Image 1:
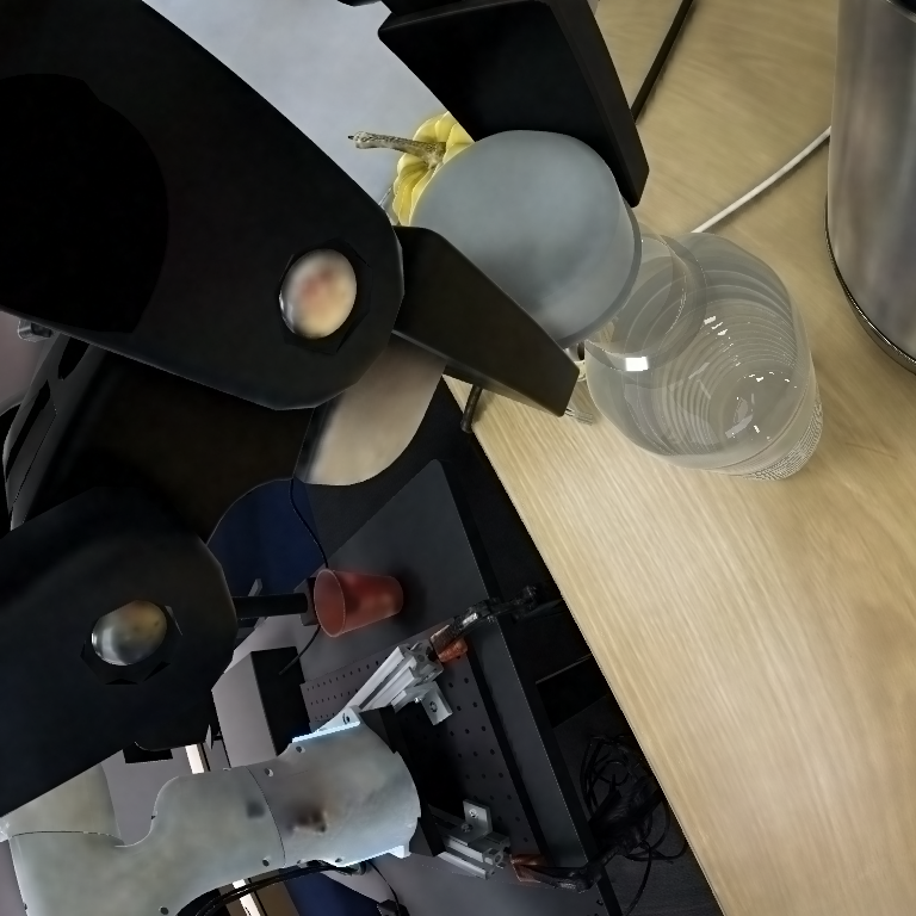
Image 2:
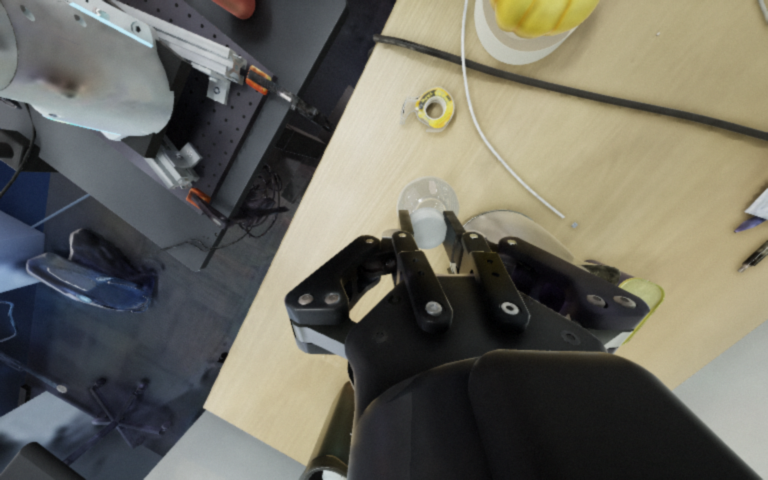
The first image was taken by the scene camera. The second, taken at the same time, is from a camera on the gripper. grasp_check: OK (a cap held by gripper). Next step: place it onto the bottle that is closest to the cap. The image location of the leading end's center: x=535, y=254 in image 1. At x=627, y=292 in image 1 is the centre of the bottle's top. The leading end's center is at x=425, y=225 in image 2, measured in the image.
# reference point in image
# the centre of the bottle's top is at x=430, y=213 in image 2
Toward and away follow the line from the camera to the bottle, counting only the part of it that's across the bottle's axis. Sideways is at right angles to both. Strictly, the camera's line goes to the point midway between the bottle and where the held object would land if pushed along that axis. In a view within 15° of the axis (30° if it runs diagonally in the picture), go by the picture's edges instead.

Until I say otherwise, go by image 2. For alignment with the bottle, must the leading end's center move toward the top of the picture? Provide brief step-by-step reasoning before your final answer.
Leading end at x=425, y=225, bottle at x=430, y=213
Gap along the axis ≈ 32.4 mm
Pushed straight on, it lands at x=423, y=218
Its miss has a component of 4.9 px toward the bottom of the picture
Scale that way ≈ 1.15 px/mm
Offset = 4.9 / 1.15 = 4.3 mm
Final answer: Yes
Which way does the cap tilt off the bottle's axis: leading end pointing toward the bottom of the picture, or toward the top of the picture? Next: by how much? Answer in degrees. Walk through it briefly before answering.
Leading end at x=425, y=225
10 mm back along its center line: x=427, y=232
If it were straight, that would be at x=426, y=228
The difference has a component of 4.4 px toward the bottom of the picture
At about 1.42 px/mm, that's 4.4 / 1.42 = 3.1 mm
Its tail end leans asin(3.1 / 10) = 18° that way, so its leading end points toward the top of the picture
Final answer: Up, 18°
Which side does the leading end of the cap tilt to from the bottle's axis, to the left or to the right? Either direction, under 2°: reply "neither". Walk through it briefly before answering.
Leading end at x=425, y=225
10 mm back along its center line: x=427, y=232
If it were straight, that would be at x=426, y=228
The difference has a component of 1.5 px to the right
At about 1.47 px/mm, that's 1.5 / 1.47 = 1.0 mm
Its tail end leans asin(1.0 / 10) = 6° that way, so its leading end points to the left
Final answer: Left
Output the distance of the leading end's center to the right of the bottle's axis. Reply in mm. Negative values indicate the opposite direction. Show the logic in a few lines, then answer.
Leading end at x=425, y=225, bottle at x=430, y=213
Gap along the axis ≈ 32.4 mm
Pushed straight on, it lands at x=423, y=218
Its miss has a component of 7.0 px to the left
Scale that way ≈ 1.17 px/mm
Offset = 7.0 / 1.17 = 6.0 mm
Final answer: -6.0
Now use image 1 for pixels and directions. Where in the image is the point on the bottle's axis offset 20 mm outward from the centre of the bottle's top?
x=572, y=250
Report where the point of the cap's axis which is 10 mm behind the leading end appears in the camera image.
x=508, y=218
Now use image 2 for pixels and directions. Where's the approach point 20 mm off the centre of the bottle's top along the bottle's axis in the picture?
x=432, y=217
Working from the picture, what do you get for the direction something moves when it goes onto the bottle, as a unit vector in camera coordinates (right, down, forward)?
[0.12, -0.25, 0.96]
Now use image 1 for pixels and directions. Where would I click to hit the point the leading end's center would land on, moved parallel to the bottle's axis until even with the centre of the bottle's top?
x=638, y=324
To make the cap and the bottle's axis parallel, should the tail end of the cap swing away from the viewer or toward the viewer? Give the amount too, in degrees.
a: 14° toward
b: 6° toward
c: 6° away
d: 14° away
d
